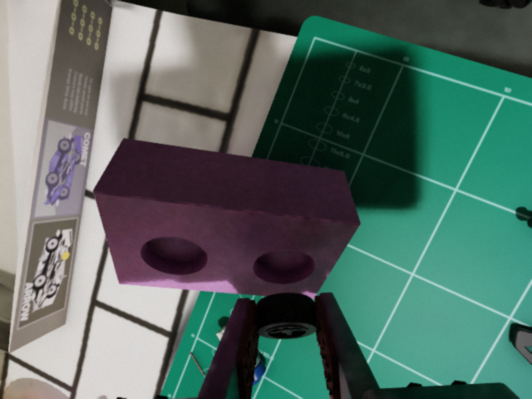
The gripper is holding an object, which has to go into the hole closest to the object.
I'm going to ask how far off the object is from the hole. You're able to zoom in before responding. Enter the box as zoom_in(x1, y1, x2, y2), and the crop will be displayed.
zoom_in(200, 200, 350, 350)
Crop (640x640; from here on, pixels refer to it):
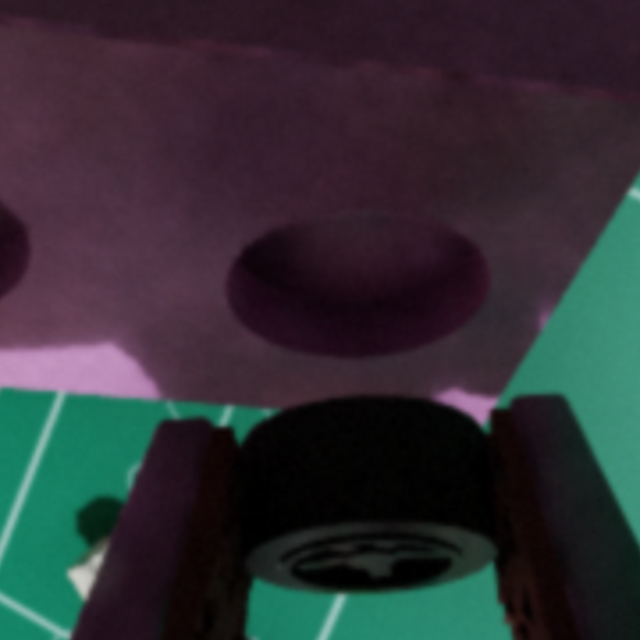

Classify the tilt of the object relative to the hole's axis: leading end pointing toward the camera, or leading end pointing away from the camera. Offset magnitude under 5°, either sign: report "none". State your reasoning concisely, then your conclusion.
If it were straight, the object would be seen about 63° from end-on
It's seen about 70° from end-on
Its back end leans 70 - 63 = 7° away from the camera, so its leading end points toward the camera
Answer: toward

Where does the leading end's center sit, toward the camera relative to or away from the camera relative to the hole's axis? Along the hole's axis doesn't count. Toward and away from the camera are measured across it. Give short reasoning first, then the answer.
Leading end at (362, 441), hole at (357, 289)
Gap along the axis ≈ 12.6 mm
Pushed straight in, it lands at (355, 326)
Its miss has a component of 37.1 px away from the camera
Scale that way ≈ 5.35 px/mm
Offset = 37.1 / 5.35 = 6.9 mm
Answer: away

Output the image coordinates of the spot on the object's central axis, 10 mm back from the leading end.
(369, 549)

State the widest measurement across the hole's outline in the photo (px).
265 px

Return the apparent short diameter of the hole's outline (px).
147 px

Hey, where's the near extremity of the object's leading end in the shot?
(359, 392)

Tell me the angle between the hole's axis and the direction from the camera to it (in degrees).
57°

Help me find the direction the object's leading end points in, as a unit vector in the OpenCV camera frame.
[-0.03, -0.78, 0.63]

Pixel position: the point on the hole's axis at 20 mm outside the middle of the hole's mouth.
(370, 482)

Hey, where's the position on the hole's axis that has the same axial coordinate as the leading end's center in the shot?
(365, 405)

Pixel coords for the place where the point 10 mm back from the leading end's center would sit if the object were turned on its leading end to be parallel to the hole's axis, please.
(368, 544)
